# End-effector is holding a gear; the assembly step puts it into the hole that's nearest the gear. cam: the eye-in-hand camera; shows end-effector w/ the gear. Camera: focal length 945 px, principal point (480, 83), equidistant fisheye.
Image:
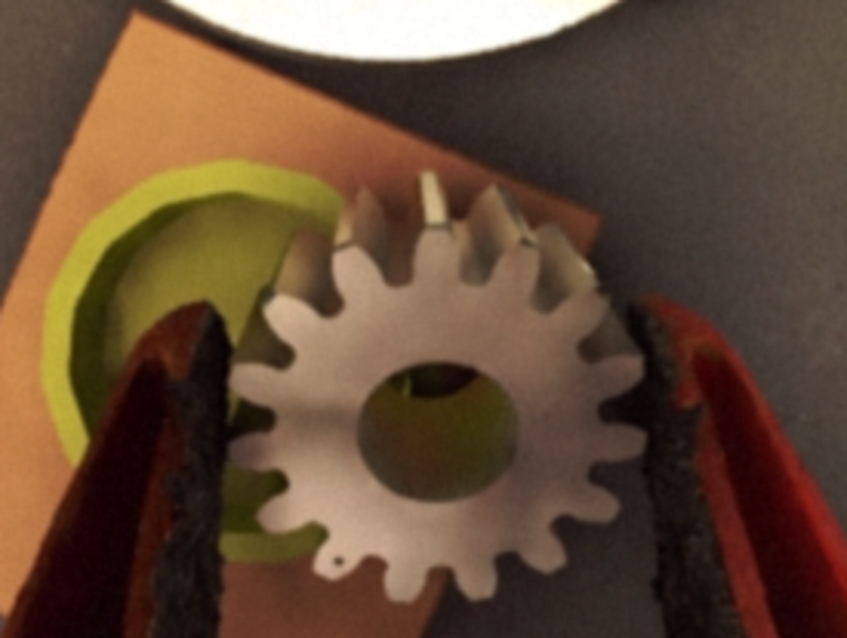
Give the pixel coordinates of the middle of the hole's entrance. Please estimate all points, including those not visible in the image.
(233, 366)
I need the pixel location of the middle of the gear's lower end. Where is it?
(428, 341)
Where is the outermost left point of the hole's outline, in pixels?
(67, 356)
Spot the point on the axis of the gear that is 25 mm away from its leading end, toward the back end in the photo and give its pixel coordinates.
(438, 434)
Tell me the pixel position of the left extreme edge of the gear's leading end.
(254, 339)
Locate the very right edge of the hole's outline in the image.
(409, 371)
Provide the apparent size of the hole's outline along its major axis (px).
348 px
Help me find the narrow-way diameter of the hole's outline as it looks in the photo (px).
331 px
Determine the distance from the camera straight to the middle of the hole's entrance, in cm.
12.5 cm
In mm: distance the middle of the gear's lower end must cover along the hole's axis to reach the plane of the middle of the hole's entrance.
Can't tell exactly from nearly end-on: roughly 0 to 11 mm. A look from the side would settle it.
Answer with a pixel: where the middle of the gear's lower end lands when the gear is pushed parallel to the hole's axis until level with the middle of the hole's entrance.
(427, 337)
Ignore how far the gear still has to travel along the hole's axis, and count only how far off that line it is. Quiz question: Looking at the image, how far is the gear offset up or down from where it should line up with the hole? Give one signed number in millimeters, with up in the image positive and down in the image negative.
+4 mm
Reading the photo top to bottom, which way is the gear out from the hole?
Toward the top
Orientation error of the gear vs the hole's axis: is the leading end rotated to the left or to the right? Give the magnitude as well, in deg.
left, 1 deg
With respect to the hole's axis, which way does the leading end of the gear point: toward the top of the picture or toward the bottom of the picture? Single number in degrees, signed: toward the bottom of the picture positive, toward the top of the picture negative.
-16
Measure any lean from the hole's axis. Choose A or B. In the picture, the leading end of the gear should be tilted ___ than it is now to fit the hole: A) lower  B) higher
A
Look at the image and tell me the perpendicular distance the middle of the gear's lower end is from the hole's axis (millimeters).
26 mm
